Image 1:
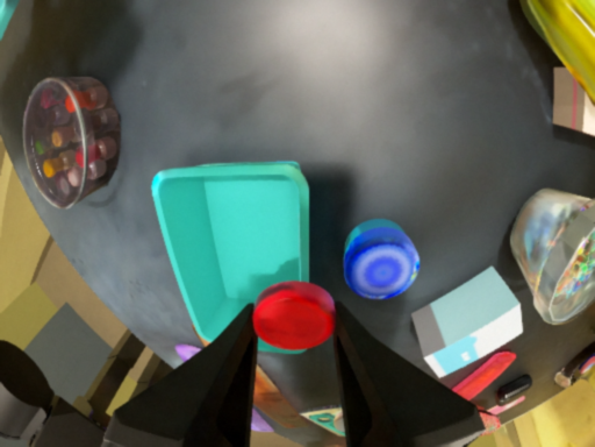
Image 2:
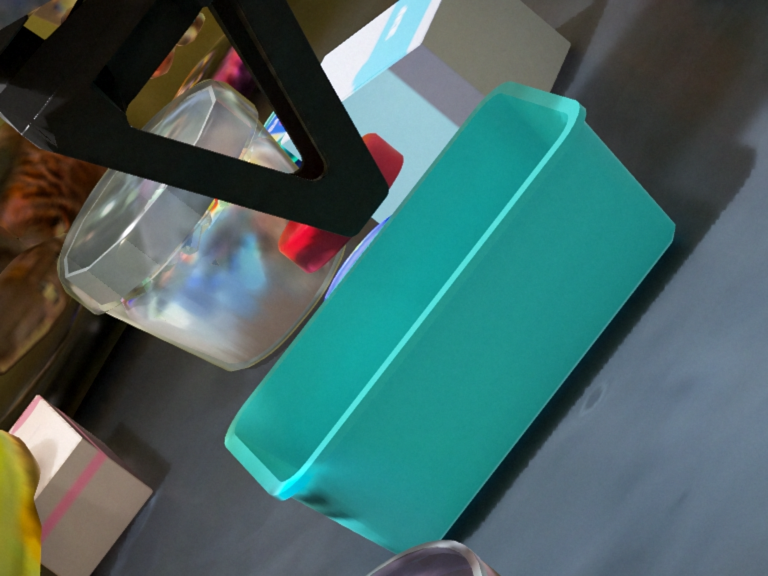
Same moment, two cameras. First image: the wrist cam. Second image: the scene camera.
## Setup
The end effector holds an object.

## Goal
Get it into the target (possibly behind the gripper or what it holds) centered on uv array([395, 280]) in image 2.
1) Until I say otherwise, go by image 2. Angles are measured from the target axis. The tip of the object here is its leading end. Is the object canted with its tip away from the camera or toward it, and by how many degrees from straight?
Tip toward the camera, 7°
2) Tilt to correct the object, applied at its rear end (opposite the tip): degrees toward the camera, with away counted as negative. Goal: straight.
7°
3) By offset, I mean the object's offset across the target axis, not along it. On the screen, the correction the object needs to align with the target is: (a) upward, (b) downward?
(b) downward
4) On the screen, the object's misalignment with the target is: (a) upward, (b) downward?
(a) upward
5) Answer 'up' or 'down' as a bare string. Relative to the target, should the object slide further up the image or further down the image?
down
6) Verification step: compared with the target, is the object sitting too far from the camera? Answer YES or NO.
YES
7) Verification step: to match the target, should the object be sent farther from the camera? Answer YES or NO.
NO
